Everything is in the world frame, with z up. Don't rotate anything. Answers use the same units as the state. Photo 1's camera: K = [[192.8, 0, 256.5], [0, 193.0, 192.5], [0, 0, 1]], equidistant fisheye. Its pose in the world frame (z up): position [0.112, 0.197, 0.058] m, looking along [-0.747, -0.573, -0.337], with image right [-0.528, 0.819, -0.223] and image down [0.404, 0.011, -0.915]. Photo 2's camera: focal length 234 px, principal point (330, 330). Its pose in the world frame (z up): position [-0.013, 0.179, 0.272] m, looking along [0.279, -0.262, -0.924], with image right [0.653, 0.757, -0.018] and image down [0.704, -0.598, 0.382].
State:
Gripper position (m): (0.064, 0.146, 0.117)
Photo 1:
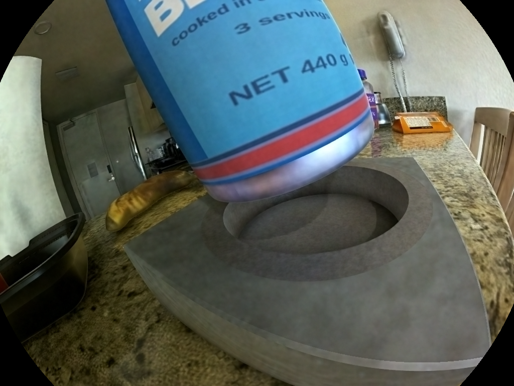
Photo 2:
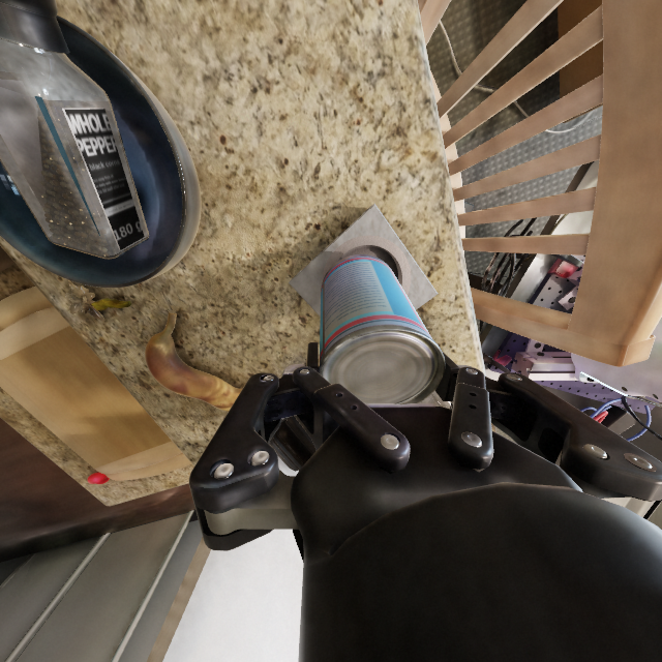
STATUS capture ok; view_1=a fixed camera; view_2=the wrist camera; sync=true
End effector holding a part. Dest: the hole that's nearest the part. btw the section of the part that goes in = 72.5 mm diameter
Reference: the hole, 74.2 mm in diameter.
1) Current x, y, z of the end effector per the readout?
(0.064, 0.146, 0.117)

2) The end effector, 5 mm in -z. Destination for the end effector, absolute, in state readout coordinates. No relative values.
(0.064, 0.146, 0.112)

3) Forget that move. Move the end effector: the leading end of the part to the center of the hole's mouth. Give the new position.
(0.067, 0.156, 0.100)
